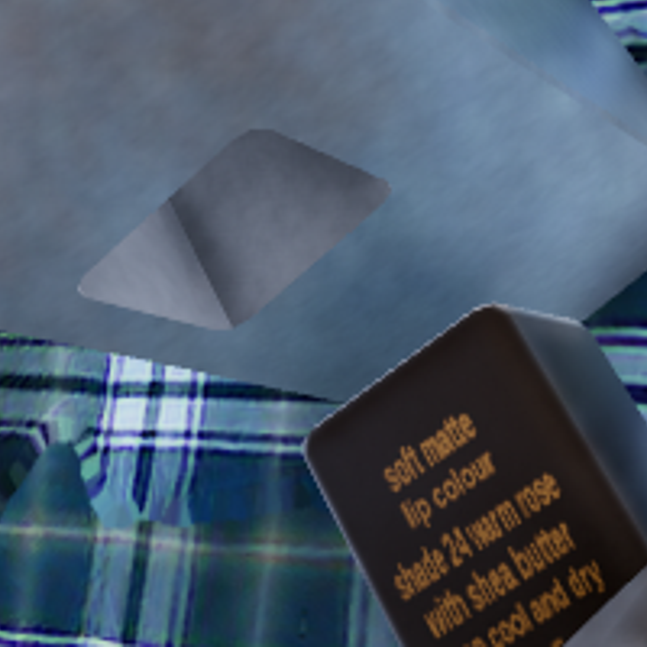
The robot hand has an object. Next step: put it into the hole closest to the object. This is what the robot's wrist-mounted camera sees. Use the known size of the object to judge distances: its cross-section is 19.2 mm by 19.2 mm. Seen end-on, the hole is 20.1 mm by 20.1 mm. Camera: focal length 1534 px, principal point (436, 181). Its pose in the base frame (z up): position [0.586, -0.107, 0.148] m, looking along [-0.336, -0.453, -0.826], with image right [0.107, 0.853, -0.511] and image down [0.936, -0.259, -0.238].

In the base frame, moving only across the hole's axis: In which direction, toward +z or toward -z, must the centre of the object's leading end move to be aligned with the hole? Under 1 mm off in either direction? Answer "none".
+z
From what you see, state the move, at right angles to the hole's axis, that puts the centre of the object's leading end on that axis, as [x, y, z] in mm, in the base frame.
[2.5, -5.5, 7.5]
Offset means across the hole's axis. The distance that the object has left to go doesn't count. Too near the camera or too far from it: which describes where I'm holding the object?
Too far from it.
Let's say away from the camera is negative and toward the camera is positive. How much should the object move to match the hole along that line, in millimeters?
+4.3 mm
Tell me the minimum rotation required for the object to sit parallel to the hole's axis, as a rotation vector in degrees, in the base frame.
[3, -6, 3]
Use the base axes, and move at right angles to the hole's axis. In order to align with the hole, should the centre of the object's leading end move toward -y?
yes
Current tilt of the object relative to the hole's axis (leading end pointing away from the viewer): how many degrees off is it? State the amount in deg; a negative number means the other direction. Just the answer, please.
-7.1
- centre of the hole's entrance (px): (241, 237)
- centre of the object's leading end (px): (441, 372)
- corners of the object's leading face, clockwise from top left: (285, 438), (484, 290), (583, 313), (406, 440)
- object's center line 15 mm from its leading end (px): (540, 546)
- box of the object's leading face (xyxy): [285, 290, 583, 440]
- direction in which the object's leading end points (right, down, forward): [-0.47, -0.79, 0.38]
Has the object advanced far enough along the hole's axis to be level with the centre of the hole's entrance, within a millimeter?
no
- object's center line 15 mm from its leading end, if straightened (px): (537, 541)
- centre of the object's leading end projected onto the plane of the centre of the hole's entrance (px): (349, 210)
